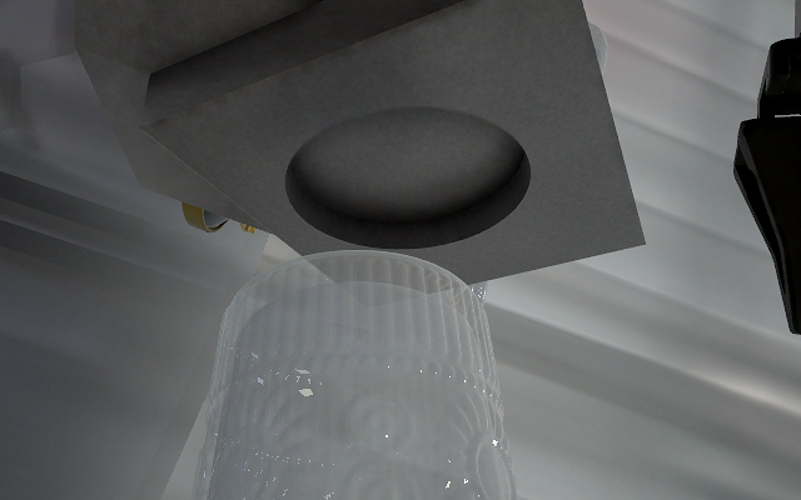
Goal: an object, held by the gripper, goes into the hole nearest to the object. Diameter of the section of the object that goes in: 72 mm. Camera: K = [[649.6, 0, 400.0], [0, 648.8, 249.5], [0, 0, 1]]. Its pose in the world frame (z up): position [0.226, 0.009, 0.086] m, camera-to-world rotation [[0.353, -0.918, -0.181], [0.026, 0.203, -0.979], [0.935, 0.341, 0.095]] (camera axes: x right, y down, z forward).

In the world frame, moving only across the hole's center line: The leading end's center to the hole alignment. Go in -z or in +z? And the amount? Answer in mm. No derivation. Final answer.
13.4 mm +z
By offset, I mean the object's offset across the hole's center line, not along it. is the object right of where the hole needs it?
no
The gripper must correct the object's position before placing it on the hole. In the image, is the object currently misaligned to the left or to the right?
To the left
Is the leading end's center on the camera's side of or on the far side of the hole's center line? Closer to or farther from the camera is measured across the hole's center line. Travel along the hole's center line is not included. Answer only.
Far side
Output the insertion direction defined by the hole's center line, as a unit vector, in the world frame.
[0.70, -0.66, -0.28]
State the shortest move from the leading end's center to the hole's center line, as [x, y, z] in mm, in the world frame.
[9.6, 4.3, 13.4]
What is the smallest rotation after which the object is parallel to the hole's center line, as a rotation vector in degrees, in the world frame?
[2, 0, 5]
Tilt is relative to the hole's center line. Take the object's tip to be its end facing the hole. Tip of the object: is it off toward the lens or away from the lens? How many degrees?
Away from the lens, 6°
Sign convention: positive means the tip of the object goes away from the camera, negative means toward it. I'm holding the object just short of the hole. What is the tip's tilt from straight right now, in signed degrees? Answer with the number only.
6
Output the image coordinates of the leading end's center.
[356, 314]
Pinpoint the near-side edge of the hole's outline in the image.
[411, 106]
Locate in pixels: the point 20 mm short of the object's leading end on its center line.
[356, 381]
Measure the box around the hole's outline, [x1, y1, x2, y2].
[285, 106, 530, 249]
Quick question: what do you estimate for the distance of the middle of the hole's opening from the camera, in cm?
19.6 cm
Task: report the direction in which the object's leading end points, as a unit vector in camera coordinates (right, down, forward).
[-0.04, -0.82, 0.58]
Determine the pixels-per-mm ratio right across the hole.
3.3
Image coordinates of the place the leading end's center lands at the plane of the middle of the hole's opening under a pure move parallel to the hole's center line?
[355, 201]
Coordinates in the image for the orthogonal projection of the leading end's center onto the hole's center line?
[414, 303]
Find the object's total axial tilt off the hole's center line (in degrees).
6
